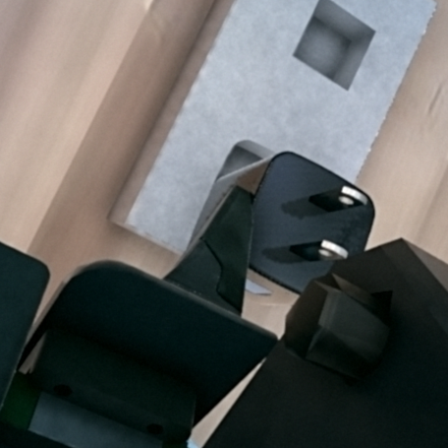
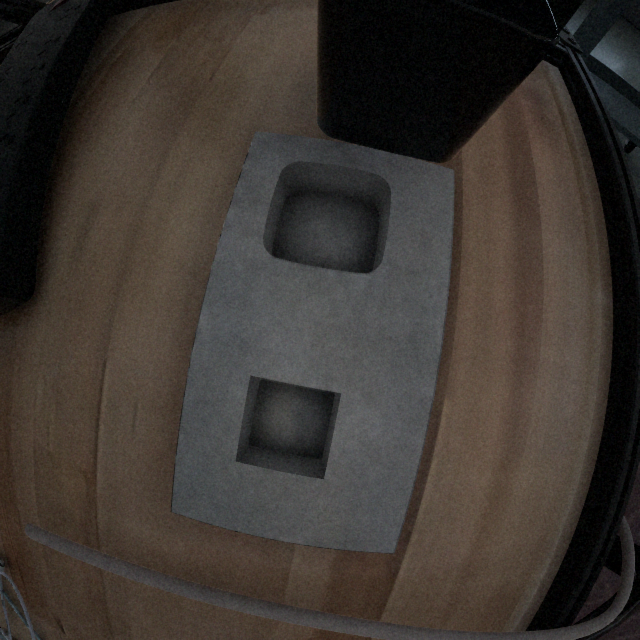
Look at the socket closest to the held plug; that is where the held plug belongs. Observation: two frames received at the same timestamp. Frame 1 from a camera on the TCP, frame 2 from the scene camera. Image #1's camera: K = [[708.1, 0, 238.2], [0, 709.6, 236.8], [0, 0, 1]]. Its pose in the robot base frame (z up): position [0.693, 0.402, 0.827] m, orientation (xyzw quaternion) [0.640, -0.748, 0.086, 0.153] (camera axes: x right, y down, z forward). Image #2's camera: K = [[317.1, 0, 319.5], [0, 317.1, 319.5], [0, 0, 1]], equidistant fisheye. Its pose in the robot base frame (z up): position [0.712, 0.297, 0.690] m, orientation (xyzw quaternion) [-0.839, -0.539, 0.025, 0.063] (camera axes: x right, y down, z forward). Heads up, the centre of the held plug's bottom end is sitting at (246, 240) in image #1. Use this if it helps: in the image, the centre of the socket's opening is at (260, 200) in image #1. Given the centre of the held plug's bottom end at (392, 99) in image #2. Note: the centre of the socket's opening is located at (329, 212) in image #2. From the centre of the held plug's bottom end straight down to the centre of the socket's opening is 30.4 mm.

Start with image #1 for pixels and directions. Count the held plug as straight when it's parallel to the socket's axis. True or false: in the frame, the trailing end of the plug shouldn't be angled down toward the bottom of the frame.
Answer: False

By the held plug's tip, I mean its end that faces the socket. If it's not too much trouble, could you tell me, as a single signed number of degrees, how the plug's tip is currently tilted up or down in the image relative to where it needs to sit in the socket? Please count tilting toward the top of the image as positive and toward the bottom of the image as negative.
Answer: -8.4°

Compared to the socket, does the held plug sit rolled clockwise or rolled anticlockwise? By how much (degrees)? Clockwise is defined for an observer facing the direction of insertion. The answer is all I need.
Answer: 0.1° anticlockwise

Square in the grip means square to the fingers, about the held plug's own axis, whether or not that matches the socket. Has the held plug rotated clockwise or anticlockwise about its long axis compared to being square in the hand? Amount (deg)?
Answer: 1.1° anticlockwise

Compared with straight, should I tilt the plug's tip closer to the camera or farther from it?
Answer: Farther from the camera.

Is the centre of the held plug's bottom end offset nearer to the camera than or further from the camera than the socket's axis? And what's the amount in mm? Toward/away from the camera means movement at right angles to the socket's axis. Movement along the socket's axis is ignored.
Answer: 15 mm nearer

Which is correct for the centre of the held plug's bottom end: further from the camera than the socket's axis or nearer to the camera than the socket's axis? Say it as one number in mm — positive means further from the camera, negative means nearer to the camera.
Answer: -15

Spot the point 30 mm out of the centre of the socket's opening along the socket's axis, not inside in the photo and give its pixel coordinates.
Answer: (298, 202)

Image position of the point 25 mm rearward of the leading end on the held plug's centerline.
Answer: (285, 233)

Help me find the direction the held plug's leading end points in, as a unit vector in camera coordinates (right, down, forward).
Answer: [-0.38, 0.08, 0.92]

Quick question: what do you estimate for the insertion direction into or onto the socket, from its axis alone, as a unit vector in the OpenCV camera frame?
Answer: [-0.34, -0.07, 0.94]

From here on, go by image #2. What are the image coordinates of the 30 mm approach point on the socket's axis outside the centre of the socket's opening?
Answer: (337, 144)

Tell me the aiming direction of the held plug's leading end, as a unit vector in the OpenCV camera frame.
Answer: [-0.01, -0.02, 1.00]

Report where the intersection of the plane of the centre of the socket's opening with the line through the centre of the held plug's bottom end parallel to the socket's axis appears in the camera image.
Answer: (371, 171)

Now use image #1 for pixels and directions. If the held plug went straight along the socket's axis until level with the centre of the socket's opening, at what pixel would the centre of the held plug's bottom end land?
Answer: (213, 233)
